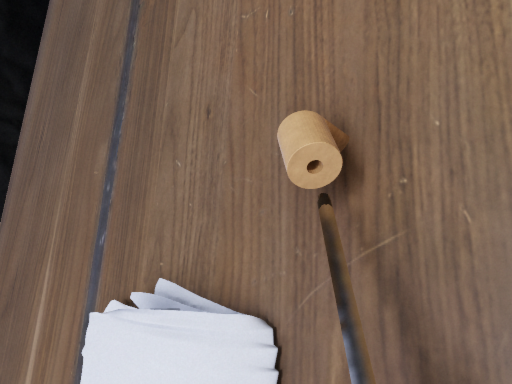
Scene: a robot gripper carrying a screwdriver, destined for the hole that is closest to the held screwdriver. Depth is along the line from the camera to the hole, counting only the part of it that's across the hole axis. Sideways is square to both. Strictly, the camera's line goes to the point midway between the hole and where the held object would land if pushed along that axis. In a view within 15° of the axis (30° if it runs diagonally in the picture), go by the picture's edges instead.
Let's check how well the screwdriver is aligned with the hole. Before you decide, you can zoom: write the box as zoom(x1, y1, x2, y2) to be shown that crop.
zoom(280, 150, 380, 250)
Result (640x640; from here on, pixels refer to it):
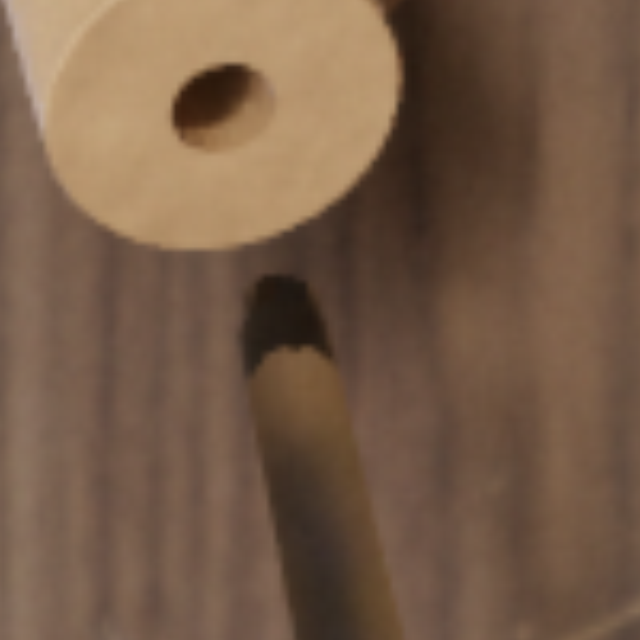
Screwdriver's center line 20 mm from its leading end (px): x=305, y=439
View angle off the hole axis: 37°
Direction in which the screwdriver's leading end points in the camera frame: [0.02, -0.53, 0.85]
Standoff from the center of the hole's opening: 10.0 mm
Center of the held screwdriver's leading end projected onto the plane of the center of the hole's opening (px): x=242, y=205
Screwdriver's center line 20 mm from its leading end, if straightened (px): x=337, y=463
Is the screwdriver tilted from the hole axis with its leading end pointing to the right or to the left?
Right
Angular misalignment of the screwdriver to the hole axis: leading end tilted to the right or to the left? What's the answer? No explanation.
Right
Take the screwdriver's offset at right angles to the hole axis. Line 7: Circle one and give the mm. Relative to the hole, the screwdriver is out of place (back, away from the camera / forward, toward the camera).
Back, away from the camera, 9.7 mm
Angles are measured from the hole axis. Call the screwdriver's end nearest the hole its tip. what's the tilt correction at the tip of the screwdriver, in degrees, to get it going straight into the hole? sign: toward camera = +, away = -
+8°
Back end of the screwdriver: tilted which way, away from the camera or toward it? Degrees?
Toward the camera, 8°
